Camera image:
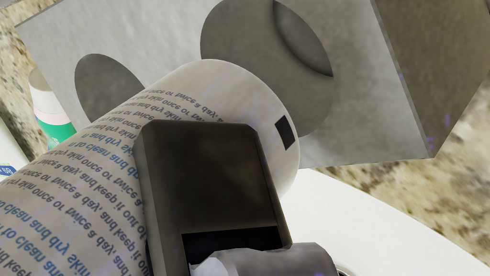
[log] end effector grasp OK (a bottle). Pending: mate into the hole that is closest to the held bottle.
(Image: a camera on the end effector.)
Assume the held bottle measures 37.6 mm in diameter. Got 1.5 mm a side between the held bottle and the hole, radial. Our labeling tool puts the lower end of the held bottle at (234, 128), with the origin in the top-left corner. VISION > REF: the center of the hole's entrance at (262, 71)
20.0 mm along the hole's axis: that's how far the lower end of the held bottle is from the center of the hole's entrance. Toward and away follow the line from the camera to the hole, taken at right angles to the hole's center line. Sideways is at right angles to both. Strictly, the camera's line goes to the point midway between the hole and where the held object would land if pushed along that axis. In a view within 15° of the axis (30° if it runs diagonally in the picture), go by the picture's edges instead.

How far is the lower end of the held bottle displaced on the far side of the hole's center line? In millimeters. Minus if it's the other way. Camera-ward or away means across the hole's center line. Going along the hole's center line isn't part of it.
-0.3
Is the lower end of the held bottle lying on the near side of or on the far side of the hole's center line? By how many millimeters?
near side, 0.3 mm
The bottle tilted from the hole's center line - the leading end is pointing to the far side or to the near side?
far side
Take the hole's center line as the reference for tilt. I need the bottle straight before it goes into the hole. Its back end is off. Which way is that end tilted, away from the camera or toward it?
Toward the camera.
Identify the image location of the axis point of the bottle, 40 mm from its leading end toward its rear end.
(114, 232)
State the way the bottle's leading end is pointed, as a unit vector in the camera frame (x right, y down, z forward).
[0.54, -0.48, 0.69]
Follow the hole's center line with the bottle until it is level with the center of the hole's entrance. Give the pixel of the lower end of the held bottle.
(279, 89)
